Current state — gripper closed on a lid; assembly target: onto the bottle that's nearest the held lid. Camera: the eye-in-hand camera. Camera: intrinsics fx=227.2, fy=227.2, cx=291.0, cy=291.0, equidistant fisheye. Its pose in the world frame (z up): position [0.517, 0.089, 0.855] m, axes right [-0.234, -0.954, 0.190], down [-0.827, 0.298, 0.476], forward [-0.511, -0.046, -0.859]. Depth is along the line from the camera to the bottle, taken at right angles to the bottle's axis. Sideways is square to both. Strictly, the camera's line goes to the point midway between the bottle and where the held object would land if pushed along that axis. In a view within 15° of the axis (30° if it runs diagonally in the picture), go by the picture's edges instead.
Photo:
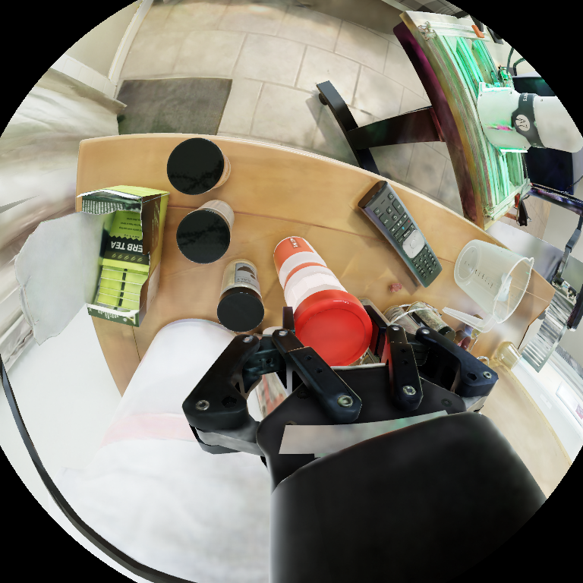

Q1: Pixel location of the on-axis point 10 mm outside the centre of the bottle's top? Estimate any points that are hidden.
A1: (326,317)
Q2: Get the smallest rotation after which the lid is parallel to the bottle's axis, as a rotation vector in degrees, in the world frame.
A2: [9, -11, 0]
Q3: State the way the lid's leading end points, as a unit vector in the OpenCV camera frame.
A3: [0.02, -0.34, 0.94]
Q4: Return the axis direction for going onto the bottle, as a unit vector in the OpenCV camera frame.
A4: [-0.19, -0.48, 0.86]
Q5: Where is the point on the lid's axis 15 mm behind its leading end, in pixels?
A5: (332,335)
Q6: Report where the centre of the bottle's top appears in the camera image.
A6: (322,310)
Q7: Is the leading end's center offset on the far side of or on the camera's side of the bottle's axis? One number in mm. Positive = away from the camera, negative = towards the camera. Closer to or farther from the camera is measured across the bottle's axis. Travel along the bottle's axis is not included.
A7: 1.9
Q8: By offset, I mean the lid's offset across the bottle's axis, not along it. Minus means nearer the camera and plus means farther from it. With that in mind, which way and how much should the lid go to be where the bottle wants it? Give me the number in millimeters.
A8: -1.9 mm
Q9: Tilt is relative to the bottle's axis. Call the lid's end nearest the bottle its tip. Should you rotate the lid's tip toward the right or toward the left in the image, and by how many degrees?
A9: Toward the left, 6°
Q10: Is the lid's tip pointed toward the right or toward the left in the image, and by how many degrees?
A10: Toward the right, 6°
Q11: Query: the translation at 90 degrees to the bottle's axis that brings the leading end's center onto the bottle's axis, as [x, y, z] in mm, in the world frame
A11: [2.0, 0.2, 0.0]
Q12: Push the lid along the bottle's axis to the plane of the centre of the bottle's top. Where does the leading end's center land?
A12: (322,312)
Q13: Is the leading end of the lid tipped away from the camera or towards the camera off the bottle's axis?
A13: Away
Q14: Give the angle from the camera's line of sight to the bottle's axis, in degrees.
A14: 38°
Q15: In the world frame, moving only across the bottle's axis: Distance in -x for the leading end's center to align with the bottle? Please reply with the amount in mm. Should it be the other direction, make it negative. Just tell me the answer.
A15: -2.0
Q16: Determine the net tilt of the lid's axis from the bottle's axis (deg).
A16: 15°
